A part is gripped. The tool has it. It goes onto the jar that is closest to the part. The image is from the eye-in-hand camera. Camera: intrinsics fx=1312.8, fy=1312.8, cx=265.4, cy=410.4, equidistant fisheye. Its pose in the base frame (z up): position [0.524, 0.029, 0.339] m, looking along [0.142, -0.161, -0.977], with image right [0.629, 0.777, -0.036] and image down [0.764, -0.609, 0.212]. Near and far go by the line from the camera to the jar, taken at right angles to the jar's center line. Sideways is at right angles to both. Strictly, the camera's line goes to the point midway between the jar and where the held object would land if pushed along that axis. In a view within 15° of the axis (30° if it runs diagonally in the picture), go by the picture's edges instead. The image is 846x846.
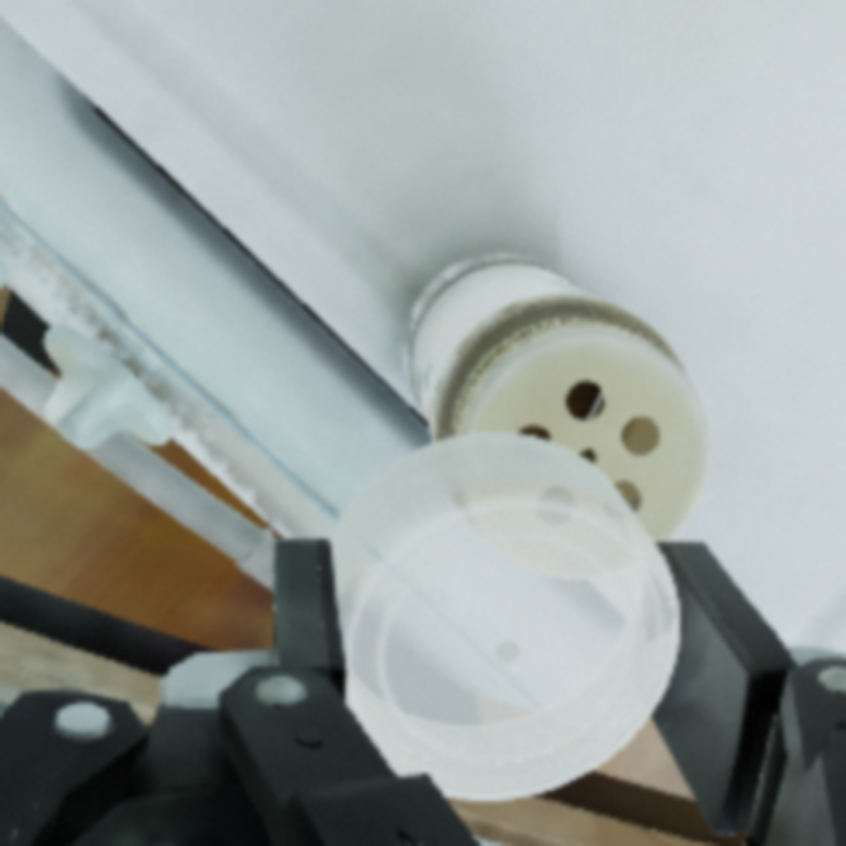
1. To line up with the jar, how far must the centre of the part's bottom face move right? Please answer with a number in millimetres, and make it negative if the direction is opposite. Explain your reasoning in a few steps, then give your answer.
Leading end at [483, 589], jar at [588, 458]
Gap along the axis ≈ 28.1 mm
Pushed straight on, it lands at [461, 526]
Its miss has a component of 144.2 px left
Scale that way ≈ 6.58 px/mm
Offset = 144.2 / 6.58 = 21.9 mm
=> 21.9

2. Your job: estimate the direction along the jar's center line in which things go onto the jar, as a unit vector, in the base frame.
[0.00, 0.00, -1.00]

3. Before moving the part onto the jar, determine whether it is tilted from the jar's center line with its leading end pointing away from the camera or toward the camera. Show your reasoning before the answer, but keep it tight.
If it were straight, the part would be seen about 21° from end-on
It's seen about 28° from end-on
Its tail end leans 28 - 21 = 7° away from the camera, so its leading end points toward the camera
=> Toward

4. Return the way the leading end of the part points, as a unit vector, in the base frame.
[-0.11, 0.02, -0.99]

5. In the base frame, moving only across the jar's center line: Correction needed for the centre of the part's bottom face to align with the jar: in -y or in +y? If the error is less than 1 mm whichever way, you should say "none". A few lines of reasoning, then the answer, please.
Move right ≈ 21.9 mm, along [0.14, 0.99, 0.00]
Move away from the camera ≈ 0.7 mm, along [0.99, -0.14, 0.00]
y: 21.9 × 0.99 + 0.7 × -0.14 = 21.6 mm
=> +y

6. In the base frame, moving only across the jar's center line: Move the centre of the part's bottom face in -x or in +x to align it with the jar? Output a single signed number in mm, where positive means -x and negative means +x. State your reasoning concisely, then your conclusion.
Move right ≈ 21.9 mm, along [0.14, 0.99, 0.00]
Move away from the camera ≈ 0.7 mm, along [0.99, -0.14, 0.00]
x: 21.9 × 0.14 + 0.7 × 0.99 = 3.8 mm
=> -3.8

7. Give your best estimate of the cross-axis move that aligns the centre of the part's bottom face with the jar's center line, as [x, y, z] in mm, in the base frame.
[3.7, 21.6, 0.0]

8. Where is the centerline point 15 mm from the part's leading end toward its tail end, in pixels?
[504, 642]

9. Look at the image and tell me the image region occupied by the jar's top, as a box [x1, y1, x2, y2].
[462, 329, 709, 579]

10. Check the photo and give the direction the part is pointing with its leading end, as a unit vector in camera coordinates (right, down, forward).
[-0.01, -0.31, 0.95]

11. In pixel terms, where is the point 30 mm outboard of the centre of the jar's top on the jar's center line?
[634, 515]
